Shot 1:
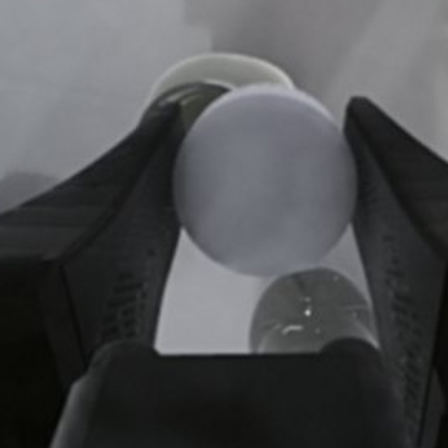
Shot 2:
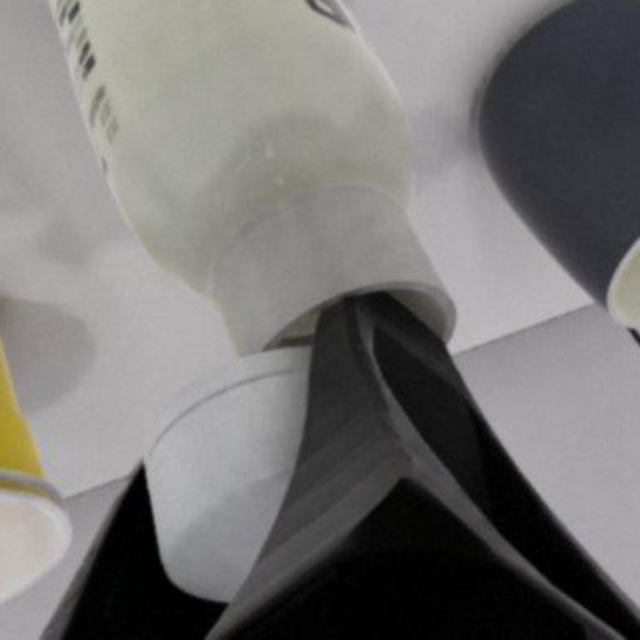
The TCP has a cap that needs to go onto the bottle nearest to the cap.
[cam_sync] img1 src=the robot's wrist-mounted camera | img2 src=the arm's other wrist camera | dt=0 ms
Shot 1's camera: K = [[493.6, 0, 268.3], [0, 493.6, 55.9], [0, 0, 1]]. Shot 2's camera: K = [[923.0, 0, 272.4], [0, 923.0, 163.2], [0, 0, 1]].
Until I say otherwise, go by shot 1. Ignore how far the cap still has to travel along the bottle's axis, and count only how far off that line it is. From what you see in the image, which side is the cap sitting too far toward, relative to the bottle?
The right

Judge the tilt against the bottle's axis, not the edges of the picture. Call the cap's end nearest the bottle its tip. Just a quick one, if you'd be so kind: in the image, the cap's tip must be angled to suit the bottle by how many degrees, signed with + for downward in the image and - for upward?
+6°

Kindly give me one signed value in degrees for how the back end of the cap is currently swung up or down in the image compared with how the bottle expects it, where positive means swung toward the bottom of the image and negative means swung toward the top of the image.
+6°

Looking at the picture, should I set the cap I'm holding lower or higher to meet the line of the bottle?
higher

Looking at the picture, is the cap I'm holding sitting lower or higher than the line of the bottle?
lower

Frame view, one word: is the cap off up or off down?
down
